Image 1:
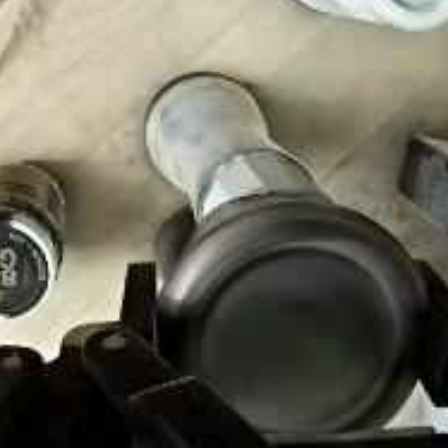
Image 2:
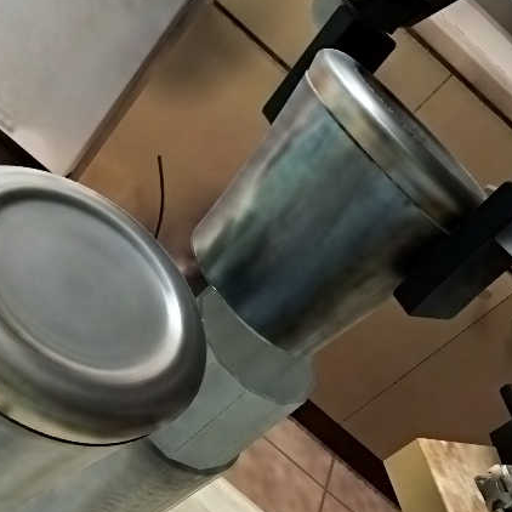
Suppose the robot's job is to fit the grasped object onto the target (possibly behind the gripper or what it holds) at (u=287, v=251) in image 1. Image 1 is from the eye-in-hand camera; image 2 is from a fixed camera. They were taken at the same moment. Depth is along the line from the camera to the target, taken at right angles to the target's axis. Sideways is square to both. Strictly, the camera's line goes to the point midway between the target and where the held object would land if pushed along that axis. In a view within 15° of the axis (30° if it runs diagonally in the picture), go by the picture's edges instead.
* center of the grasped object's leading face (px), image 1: [259, 271]
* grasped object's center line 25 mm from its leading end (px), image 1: [272, 297]
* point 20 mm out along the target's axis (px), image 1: [306, 279]
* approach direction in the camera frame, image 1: [-0.11, -0.46, 0.88]
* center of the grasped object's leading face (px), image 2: [255, 290]
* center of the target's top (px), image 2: [258, 339]
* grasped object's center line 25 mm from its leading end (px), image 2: [318, 229]
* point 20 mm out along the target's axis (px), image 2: [305, 298]
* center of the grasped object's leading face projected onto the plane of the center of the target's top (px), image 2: [237, 306]
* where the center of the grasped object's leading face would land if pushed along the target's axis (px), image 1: [253, 260]

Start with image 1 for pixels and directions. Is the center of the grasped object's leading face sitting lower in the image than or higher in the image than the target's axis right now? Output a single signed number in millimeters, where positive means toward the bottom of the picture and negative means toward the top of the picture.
3

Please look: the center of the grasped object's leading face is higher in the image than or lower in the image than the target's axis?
lower

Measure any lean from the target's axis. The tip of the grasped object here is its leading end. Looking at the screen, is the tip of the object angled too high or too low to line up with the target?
Too low

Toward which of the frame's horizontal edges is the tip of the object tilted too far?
Toward the bottom edge

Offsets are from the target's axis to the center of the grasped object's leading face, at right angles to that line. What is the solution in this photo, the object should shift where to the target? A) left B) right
B

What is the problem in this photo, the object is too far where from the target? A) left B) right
A

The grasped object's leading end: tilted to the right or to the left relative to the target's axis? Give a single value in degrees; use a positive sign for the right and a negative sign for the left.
6

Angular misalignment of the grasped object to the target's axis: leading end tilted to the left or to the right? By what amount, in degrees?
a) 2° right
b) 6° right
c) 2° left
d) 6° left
b

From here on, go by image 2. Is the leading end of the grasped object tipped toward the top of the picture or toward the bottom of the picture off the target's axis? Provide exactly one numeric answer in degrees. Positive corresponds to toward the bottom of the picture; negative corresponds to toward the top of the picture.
0

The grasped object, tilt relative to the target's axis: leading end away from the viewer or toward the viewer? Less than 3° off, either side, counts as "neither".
toward
